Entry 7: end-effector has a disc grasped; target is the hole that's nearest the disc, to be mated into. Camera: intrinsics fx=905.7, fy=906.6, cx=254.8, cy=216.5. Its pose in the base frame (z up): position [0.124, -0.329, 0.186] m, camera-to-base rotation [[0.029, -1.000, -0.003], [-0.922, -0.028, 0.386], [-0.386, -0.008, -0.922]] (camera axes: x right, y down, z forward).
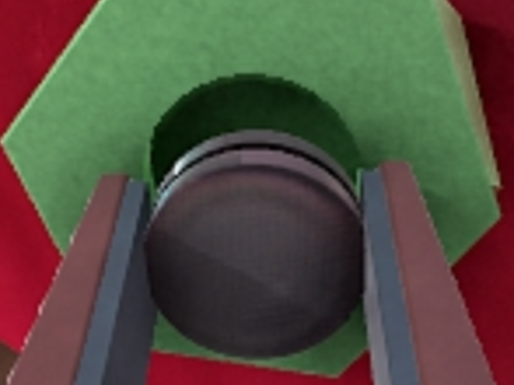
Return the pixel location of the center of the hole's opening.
(252, 180)

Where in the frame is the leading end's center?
(257, 226)

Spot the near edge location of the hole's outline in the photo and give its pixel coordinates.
(262, 74)

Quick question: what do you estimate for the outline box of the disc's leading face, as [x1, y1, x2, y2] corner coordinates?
[152, 128, 362, 315]

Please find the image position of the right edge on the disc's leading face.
(362, 236)

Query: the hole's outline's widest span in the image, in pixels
219 px

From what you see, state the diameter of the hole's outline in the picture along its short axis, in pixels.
201 px

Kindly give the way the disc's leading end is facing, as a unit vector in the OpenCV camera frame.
[0.03, -0.45, 0.89]

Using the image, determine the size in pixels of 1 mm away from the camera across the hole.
5.7

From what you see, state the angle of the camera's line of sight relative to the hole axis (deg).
23 degrees

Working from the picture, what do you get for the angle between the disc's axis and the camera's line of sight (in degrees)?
27 degrees

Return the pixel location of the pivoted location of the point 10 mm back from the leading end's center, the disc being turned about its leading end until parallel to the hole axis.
(255, 256)

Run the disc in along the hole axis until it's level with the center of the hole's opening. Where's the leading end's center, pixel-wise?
(259, 209)

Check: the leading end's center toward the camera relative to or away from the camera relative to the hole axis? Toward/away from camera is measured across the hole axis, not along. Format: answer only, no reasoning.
Away

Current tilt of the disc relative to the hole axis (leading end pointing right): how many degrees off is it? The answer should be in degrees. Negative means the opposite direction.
-1

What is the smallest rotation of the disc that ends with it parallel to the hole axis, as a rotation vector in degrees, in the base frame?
[-1, 2, 0]

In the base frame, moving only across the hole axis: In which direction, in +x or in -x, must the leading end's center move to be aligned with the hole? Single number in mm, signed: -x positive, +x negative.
-4.5

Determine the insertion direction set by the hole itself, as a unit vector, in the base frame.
[0.42, 0.32, -0.85]

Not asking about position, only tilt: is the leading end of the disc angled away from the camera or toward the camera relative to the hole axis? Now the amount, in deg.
Toward, 2 degrees

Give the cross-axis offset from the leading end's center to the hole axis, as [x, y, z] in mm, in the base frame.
[4.5, 0.5, 2.4]
